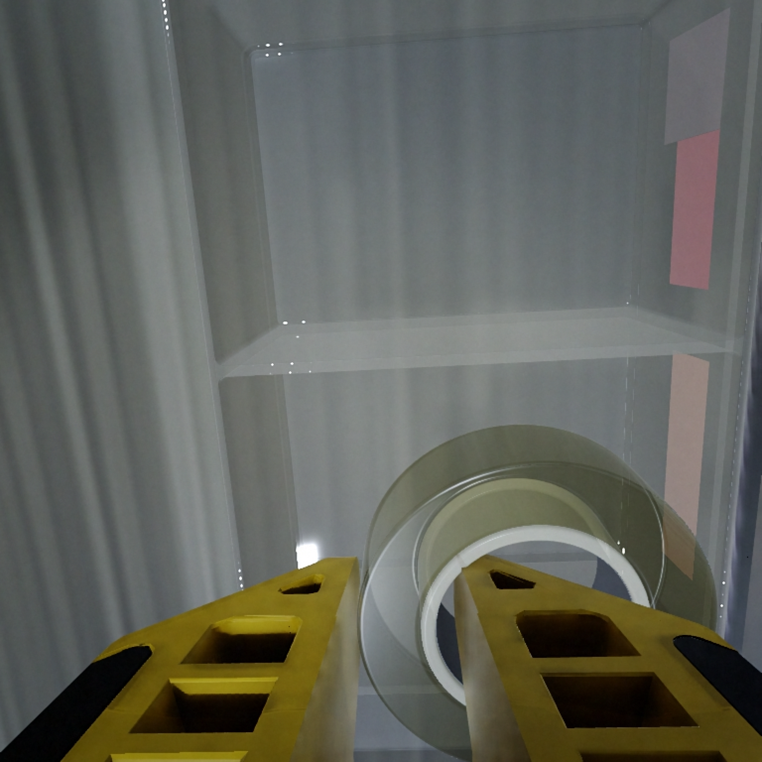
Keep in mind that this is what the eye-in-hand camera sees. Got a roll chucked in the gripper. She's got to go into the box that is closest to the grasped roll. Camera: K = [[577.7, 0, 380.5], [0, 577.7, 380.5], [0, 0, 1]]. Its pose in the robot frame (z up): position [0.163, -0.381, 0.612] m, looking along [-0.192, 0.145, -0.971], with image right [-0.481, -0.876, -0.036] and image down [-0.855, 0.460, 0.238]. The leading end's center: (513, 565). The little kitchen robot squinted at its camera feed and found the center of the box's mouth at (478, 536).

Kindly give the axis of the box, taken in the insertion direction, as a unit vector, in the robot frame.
[0.00, 0.00, -1.00]
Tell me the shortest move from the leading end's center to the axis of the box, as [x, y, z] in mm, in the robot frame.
[3.6, 4.0, 0.0]
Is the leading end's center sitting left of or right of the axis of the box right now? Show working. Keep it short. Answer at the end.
Leading end at (513, 565), box at (478, 536)
Gap along the axis ≈ 8.1 mm
Pushed straight in, it lands at (505, 542)
Its miss has a component of 24.1 px right
Scale that way ≈ 5.24 px/mm
Offset = 24.1 / 5.24 = 4.6 mm
Final answer: right
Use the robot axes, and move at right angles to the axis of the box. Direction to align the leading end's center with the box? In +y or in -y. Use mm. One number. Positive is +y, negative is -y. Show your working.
Move right ≈ -4.6 mm, along [-0.20, -0.98, 0.00]
Move away from the camera ≈ -2.8 mm, along [-0.98, 0.20, 0.00]
y: -4.6 × -0.98 + -2.8 × 0.2 = 3.9 mm
Final answer: 3.9
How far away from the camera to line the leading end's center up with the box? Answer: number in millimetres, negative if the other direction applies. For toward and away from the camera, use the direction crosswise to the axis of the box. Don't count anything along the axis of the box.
-2.8
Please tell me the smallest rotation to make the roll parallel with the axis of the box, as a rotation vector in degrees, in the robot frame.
[0, 1, 0]
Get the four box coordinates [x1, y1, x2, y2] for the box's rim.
[215, 349, 744, 690]
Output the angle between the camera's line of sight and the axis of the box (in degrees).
30 degrees
